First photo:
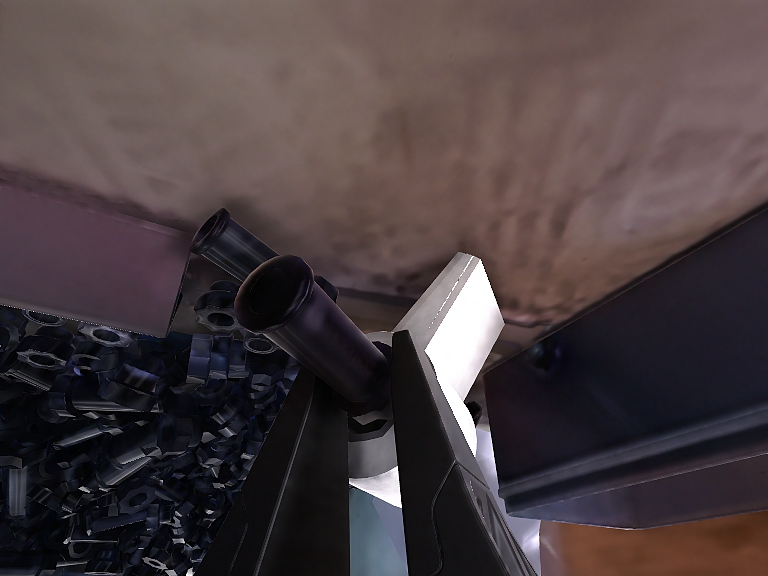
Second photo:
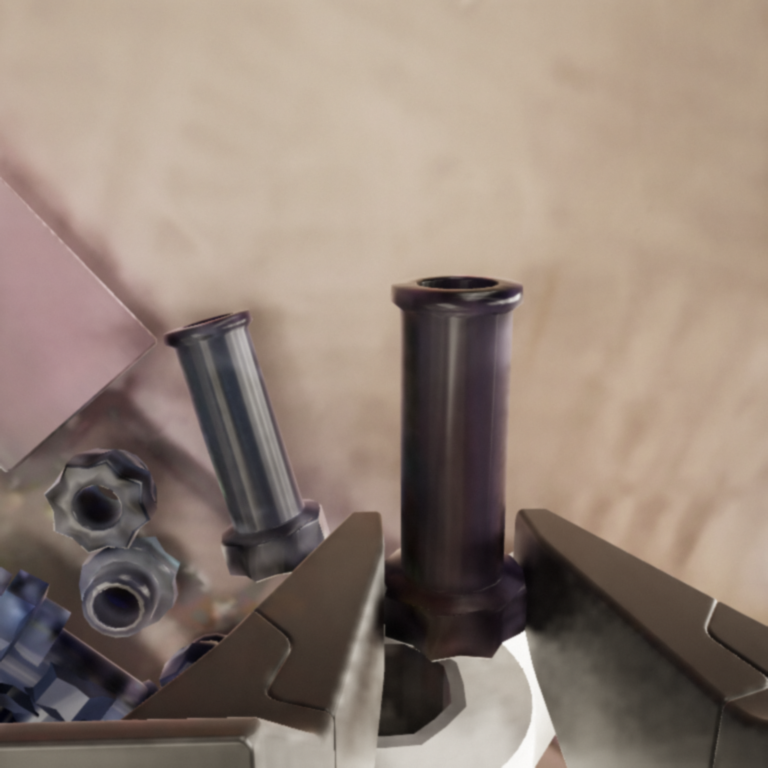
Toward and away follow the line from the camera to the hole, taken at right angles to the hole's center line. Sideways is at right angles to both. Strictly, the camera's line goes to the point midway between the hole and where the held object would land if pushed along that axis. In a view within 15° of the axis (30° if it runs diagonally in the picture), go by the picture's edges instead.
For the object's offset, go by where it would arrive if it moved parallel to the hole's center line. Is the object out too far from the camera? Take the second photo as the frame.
No
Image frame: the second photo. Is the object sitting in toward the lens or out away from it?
in
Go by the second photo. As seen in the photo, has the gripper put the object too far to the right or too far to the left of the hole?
It has put it too far to the right.
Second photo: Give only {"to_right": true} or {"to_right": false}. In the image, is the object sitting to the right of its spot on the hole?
{"to_right": true}
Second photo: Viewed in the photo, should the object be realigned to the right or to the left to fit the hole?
Left
